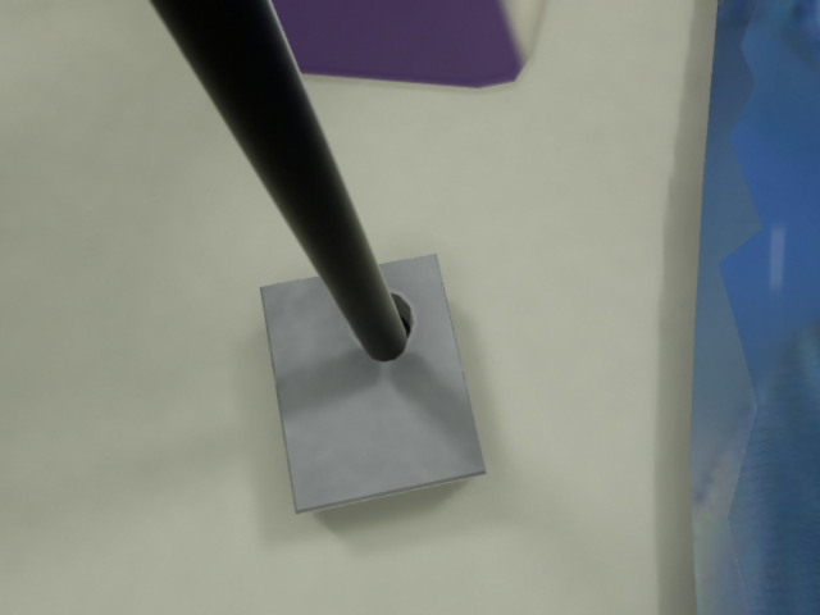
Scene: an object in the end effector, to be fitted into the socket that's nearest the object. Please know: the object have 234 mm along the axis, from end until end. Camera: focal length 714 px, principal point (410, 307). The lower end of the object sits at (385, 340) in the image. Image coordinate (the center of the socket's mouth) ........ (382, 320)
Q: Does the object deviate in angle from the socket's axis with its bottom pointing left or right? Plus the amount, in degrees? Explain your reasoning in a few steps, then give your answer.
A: Bottom at (385, 340)
50 mm back along its center line: (323, 219)
If it were straight, that would be at (376, 254)
The difference has a component of 54.8 px left
At about 7.88 px/mm, that's 54.8 / 7.88 = 7.0 mm
Its back end leans asin(7.0 / 50) = 8° that way, so its bottom points right
Answer: Right, 8 degrees
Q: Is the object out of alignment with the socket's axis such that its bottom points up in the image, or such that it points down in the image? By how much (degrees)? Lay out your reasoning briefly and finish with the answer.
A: Bottom at (385, 340)
50 mm back along its center line: (323, 219)
If it were straight, that would be at (376, 254)
The difference has a component of 36.8 px up in the image
At about 7.39 px/mm, that's 36.8 / 7.39 = 5.0 mm
Its back end leans asin(5.0 / 50) = 6° that way, so its bottom points down in the image
Answer: Down, 6 degrees
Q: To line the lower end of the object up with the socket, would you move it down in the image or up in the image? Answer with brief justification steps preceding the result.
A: Bottom at (385, 340), socket at (382, 320)
Gap along the axis ≈ 11.4 mm
Pushed straight in, it lands at (386, 352)
Its miss has a component of 31.2 px down in the image
Scale that way ≈ 4.65 px/mm
Offset = 31.2 / 4.65 = 6.7 mm
Answer: Up
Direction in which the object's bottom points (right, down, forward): [0.13, 0.35, 0.93]
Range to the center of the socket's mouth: 15.1 cm
